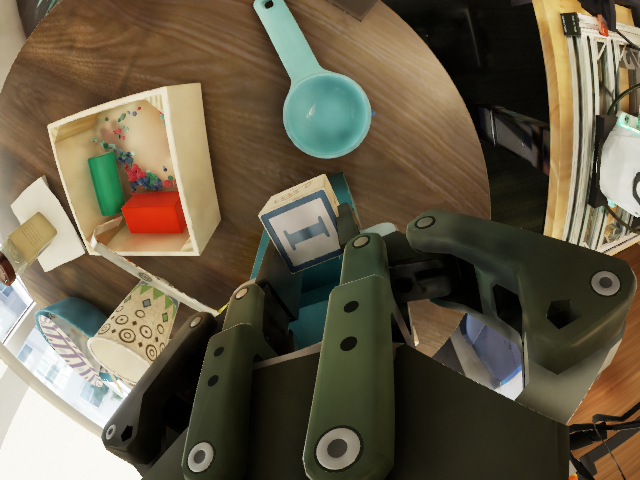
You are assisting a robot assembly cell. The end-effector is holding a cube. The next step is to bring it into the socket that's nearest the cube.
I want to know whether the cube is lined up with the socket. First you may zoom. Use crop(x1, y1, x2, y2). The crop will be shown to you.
crop(250, 120, 460, 330)
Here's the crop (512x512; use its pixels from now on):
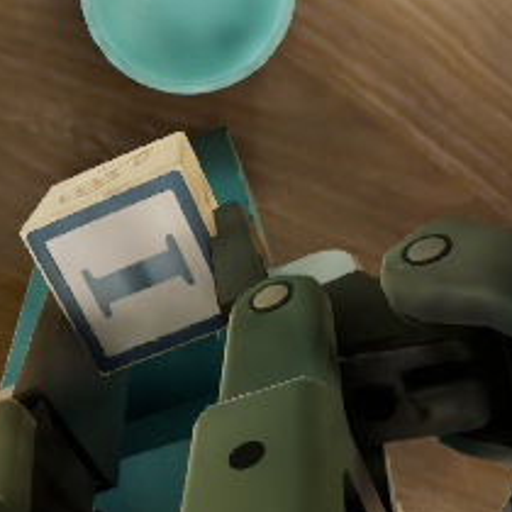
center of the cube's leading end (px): (177, 314)
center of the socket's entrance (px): (152, 394)
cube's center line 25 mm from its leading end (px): (122, 195)
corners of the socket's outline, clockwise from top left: (89, 366), (218, 323), (232, 428), (77, 473)
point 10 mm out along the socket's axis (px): (132, 356)
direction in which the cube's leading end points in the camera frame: [0.39, 0.85, 0.35]
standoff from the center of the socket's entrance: 13.2 mm
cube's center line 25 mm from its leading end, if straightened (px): (124, 201)
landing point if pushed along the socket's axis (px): (201, 366)

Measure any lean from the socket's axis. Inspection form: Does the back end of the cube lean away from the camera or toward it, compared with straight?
The back end leans 9° away from the camera.

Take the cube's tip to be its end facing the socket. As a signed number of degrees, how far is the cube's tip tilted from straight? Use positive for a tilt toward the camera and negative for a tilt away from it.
+9°

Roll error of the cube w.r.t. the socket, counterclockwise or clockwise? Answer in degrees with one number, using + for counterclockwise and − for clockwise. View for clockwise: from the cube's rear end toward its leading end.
1

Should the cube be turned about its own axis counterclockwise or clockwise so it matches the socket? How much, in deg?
clockwise, 1°

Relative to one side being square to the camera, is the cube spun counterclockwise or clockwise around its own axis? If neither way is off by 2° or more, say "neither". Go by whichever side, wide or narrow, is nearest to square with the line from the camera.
clockwise
